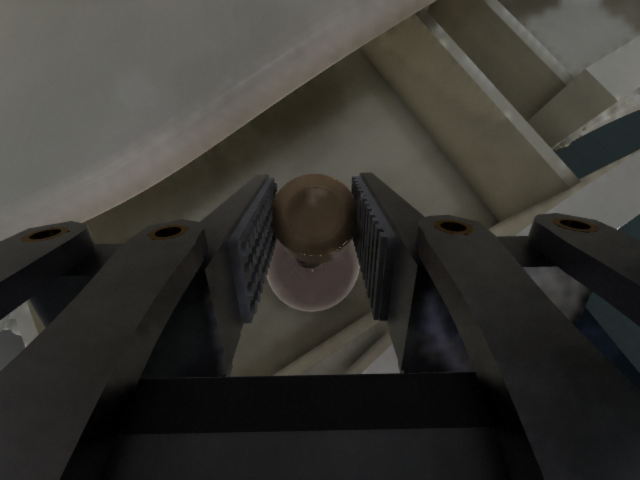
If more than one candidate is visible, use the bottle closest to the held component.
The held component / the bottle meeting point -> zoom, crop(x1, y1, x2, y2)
crop(240, 160, 410, 330)
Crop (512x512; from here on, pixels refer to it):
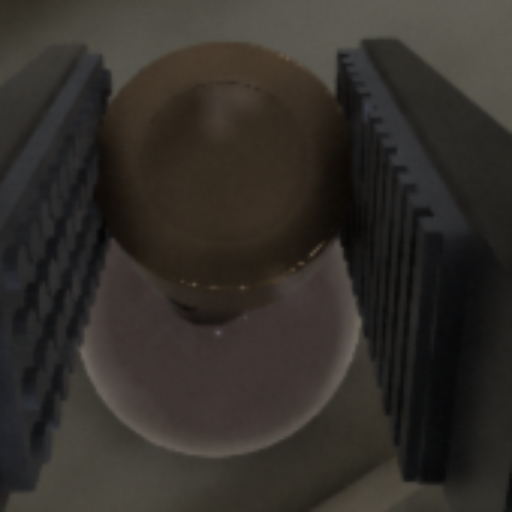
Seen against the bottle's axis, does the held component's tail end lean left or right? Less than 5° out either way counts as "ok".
ok
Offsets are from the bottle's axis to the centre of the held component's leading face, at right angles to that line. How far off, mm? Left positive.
-7.2 mm
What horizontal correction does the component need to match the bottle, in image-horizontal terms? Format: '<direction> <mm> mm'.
left 7.2 mm
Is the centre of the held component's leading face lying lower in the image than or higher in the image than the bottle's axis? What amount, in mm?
5.9 mm lower
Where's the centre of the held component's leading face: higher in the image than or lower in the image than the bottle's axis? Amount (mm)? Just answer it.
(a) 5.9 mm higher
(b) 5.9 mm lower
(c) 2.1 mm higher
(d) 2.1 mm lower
b
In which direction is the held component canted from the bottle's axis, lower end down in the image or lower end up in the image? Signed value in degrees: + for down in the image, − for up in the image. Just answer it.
0.9
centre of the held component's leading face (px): (226, 198)
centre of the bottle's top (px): (201, 252)
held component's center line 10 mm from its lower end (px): (225, 173)
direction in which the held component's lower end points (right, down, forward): [0.00, 0.24, 0.97]
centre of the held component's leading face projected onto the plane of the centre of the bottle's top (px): (238, 282)
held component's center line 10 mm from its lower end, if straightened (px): (223, 174)
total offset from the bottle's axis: 9.3 mm
